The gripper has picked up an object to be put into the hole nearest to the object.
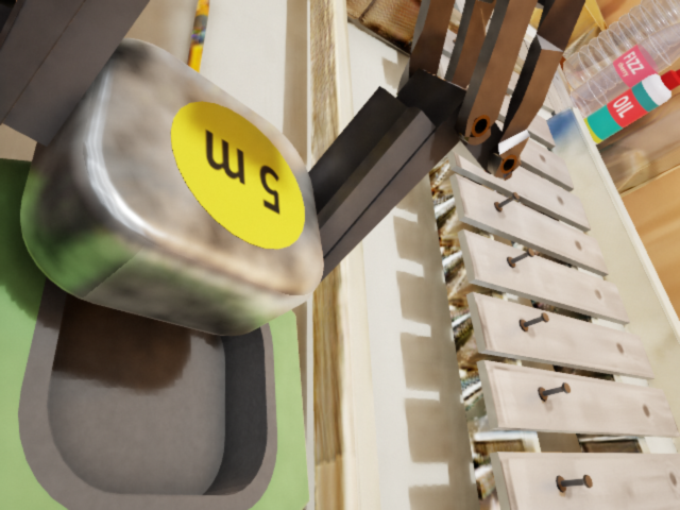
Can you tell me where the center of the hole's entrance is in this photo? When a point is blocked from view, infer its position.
(184, 363)
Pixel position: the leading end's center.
(161, 224)
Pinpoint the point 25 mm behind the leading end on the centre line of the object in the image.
(225, 171)
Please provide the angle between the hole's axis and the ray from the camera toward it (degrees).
47 degrees
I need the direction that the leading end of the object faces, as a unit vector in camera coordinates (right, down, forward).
[-0.75, 0.44, 0.49]
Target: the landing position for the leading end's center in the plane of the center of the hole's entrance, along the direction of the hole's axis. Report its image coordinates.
(136, 237)
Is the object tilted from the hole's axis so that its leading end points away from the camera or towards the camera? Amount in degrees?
Away, 7 degrees
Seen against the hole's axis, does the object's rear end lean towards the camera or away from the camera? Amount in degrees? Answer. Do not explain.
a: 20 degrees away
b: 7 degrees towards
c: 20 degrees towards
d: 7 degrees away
b
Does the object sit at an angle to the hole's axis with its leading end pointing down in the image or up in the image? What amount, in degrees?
Down, 8 degrees
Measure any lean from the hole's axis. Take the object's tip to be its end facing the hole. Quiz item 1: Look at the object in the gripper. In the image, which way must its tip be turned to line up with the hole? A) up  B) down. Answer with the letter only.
A
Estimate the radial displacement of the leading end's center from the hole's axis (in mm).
34.3 mm
